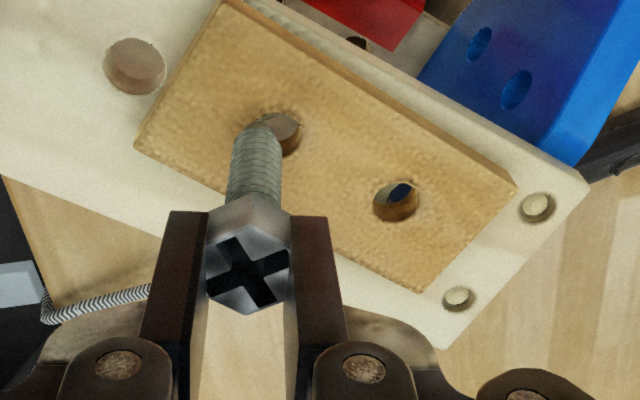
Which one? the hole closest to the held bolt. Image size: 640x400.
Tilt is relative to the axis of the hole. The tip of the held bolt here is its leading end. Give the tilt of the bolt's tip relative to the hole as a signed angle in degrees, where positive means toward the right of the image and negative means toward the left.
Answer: +3°

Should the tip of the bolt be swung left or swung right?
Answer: It should be swung left.

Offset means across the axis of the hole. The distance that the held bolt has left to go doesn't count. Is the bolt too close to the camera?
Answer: Yes.

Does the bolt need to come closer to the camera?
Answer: No.

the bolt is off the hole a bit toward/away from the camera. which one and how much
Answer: toward, 2.3 mm

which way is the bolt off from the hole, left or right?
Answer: left

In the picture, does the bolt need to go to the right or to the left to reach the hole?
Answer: It needs to go to the right.

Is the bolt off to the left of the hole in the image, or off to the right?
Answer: It's off to the left.
